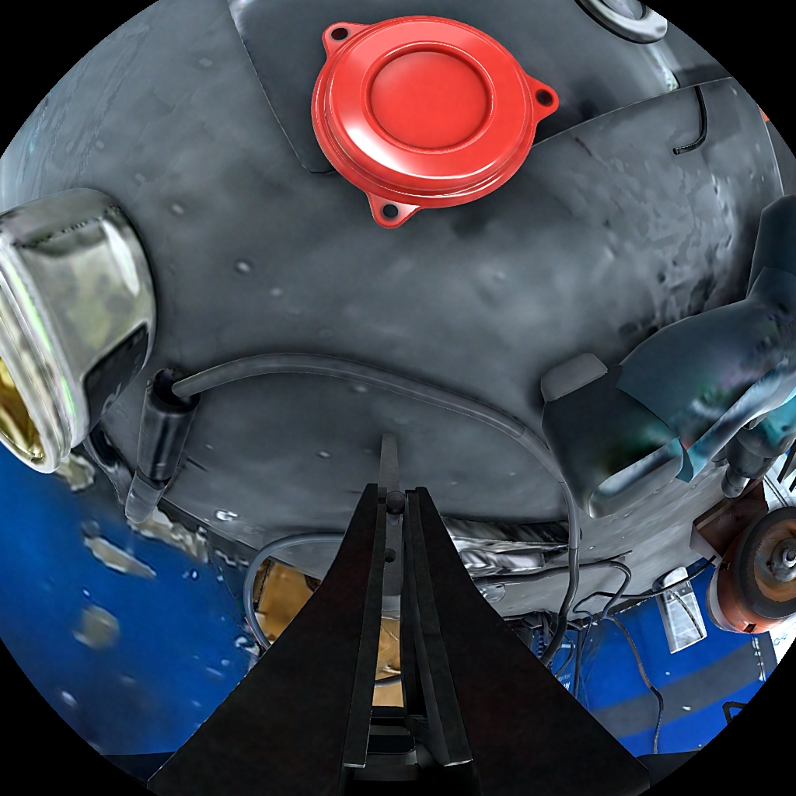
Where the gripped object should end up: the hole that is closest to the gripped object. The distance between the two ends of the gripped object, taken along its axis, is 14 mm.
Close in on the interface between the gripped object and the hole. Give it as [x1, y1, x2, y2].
[330, 460, 450, 580]
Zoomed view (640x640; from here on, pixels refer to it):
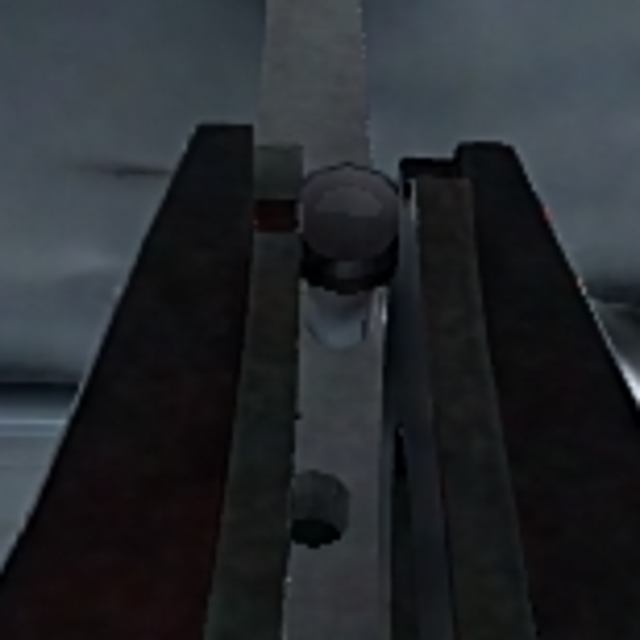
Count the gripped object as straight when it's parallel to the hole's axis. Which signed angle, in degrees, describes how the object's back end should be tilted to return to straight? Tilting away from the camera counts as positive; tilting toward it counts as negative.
+5°
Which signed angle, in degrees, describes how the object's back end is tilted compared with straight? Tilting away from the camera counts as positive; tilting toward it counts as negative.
-5°
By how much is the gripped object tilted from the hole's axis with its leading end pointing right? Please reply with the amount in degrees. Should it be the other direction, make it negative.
0
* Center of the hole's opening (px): [312, 508]
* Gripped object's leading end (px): [338, 321]
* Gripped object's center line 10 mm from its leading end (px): [345, 237]
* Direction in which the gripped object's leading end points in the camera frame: [-0.04, 0.74, 0.68]
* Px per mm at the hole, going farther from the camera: 13.1
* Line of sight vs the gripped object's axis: 26 deg
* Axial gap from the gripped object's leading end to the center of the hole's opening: 26.0 mm
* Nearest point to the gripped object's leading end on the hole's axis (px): [325, 322]
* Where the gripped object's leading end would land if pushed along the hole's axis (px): [323, 506]
